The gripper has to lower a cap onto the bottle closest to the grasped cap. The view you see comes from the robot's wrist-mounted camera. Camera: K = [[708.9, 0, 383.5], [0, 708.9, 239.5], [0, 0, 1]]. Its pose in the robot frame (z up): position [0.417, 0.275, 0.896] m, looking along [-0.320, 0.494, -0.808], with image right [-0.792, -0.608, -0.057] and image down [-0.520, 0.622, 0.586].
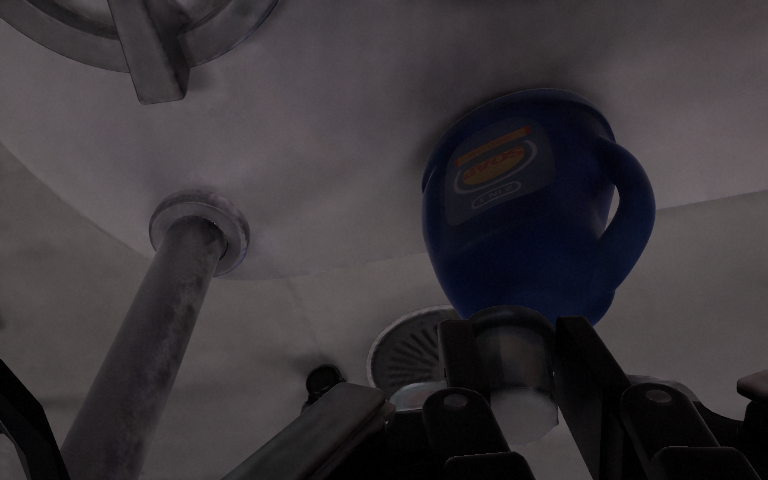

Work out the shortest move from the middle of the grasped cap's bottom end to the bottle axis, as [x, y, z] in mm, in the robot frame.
[-16.6, 2.1, 0.0]
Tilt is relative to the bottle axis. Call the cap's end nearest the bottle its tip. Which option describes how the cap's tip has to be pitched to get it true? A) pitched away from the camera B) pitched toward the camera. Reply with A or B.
B
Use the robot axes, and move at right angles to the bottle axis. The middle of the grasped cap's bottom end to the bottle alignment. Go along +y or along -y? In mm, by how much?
+y, 2.1 mm
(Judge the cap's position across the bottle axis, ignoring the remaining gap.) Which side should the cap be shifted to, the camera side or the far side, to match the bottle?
The far side, 14.1 mm.
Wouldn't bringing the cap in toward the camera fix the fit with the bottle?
No
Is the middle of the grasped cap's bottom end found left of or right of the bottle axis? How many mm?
left, 9.2 mm
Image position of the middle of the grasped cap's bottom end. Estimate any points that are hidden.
[504, 344]
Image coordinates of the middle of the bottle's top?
[536, 319]
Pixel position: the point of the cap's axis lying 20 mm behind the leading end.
[513, 404]
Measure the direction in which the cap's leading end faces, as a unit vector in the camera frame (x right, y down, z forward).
[0.05, -0.55, 0.83]
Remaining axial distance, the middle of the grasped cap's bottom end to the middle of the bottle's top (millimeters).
22.8 mm
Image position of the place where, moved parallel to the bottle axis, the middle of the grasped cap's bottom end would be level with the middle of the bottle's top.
[498, 286]
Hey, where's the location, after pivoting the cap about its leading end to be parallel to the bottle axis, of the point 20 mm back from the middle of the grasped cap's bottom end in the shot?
[511, 406]
